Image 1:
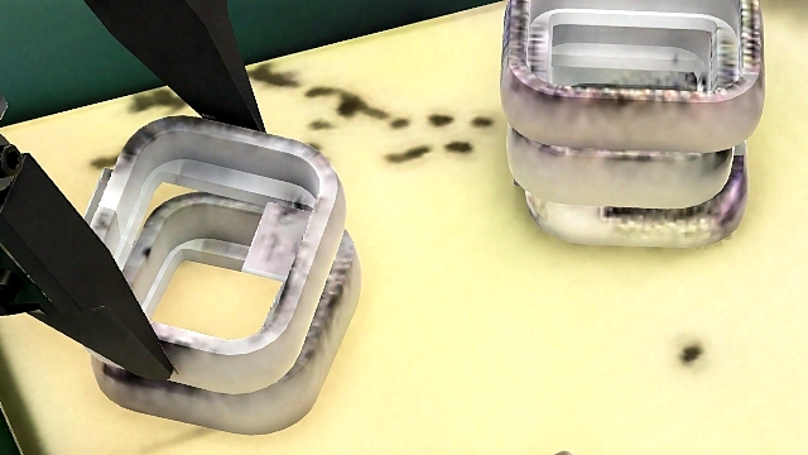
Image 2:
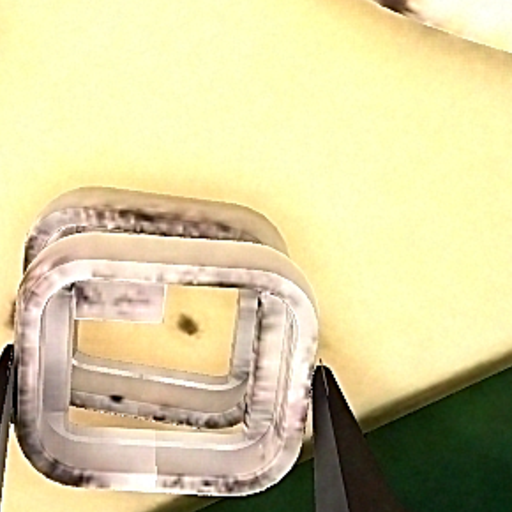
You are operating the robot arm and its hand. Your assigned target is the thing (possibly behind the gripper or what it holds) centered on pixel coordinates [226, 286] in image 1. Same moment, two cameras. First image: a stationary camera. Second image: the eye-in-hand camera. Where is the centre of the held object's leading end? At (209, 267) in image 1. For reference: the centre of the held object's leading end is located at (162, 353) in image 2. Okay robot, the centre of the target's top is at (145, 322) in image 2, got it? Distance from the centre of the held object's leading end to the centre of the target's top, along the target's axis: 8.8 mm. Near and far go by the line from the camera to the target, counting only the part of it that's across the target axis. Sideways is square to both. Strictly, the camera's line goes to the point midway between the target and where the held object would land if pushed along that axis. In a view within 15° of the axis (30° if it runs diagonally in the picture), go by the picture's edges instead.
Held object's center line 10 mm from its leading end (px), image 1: (206, 236)
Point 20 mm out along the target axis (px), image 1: (222, 206)
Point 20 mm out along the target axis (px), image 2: (121, 372)
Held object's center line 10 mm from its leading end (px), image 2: (164, 378)
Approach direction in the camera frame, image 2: [0.20, -0.34, 0.92]
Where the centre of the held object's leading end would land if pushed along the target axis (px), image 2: (170, 332)
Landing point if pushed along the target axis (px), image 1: (211, 302)
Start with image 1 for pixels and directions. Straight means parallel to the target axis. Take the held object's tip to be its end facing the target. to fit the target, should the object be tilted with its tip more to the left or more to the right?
left
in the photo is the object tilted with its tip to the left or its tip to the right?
right
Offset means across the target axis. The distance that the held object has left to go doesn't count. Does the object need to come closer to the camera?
No.
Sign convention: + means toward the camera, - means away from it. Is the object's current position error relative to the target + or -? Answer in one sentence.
The error is +.
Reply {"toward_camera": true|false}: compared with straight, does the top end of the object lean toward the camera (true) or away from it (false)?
{"toward_camera": true}
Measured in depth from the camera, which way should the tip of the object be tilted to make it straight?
Toward the camera
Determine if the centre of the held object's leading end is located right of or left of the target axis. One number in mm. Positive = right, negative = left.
-3
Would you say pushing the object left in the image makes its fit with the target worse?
Yes
